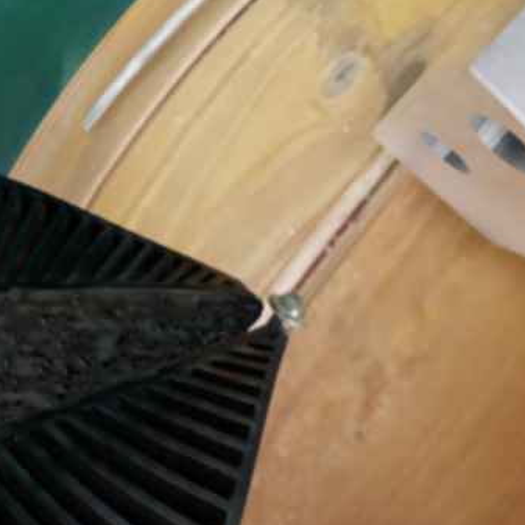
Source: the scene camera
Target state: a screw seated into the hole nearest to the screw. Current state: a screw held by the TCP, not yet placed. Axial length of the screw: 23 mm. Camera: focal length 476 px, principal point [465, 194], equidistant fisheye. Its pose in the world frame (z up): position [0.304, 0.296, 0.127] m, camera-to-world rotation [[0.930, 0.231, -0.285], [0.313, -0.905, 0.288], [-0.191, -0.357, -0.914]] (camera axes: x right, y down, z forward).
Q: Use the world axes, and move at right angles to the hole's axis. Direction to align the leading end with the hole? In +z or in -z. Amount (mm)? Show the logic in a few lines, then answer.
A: Move right ≈ 3.2 mm, along [0.82, -0.32, -0.48]
Move away from the camera ≈ 2.1 mm, along [-0.44, 0.17, -0.88]
z: 3.2 × -0.48 + 2.1 × -0.88 = -3.4 mm
Answer: -z, 3.4 mm

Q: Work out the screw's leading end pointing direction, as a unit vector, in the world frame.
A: [0.36, 0.93, 0.02]

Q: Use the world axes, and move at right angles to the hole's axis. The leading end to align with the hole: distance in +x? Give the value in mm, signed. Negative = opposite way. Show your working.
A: Move right ≈ 3.2 mm, along [0.82, -0.32, -0.48]
Move away from the camera ≈ 2.1 mm, along [-0.44, 0.17, -0.88]
x: 3.2 × 0.82 + 2.1 × -0.44 = 1.7 mm
Answer: +1.7

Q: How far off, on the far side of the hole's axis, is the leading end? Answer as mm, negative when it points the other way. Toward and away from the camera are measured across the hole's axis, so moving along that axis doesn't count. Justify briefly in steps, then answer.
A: Leading end at [300, 296], hole at [445, 153]
Gap along the axis ≈ 33.7 mm
Pushed straight in, it lands at [432, 138]
Its miss has a component of 2.6 px toward the camera
Scale that way ≈ 1.24 px/mm
Offset = 2.6 / 1.24 = 2.1 mm
Answer: -2.1

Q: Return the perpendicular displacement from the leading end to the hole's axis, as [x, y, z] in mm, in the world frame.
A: [1.7, -0.7, -3.4]

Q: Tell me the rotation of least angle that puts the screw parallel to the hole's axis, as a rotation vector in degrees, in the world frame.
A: [-1, 0, 0]

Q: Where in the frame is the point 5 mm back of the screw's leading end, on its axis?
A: [282, 319]

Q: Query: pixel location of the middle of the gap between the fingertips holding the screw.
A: [268, 339]

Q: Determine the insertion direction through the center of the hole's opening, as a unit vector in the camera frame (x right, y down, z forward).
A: [0.63, -0.76, 0.17]

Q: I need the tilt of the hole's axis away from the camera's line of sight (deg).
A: 78°

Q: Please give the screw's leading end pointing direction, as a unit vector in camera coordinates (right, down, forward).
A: [0.62, -0.77, 0.14]

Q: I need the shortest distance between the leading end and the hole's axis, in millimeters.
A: 3.8 mm

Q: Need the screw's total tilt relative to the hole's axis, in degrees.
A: 1°
